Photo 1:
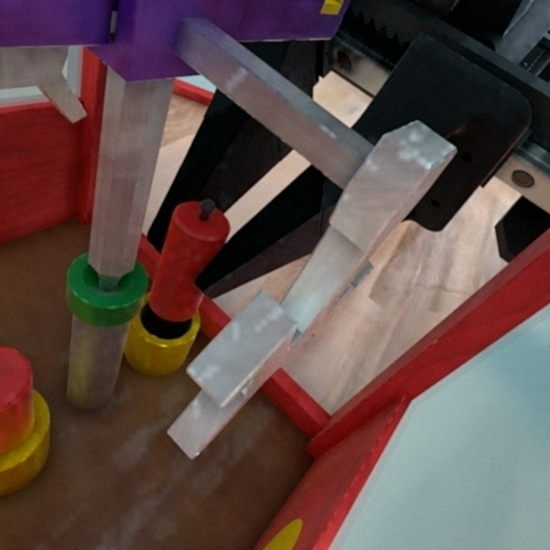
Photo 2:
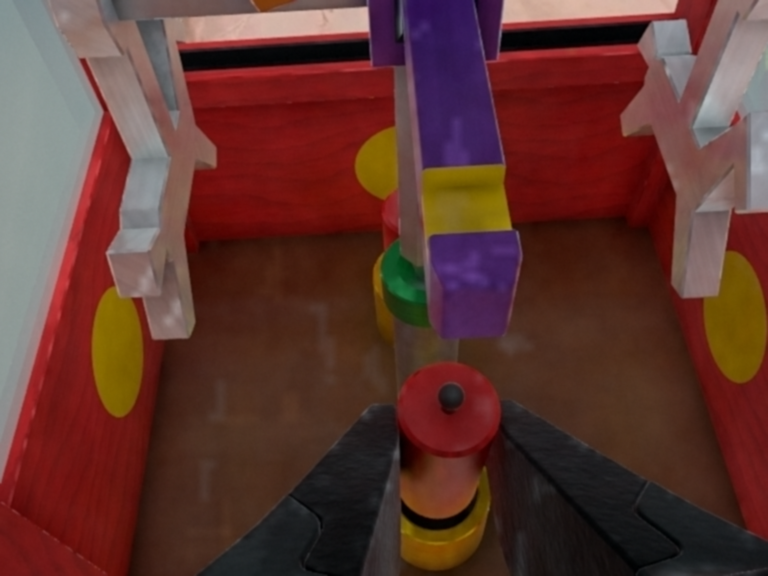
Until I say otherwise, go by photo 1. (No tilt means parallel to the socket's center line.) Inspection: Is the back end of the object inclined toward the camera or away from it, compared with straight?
The back end is inclined 3.8° away from the camera.

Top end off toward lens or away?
away

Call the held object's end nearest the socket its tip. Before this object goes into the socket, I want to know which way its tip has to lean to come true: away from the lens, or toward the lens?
Away from the lens
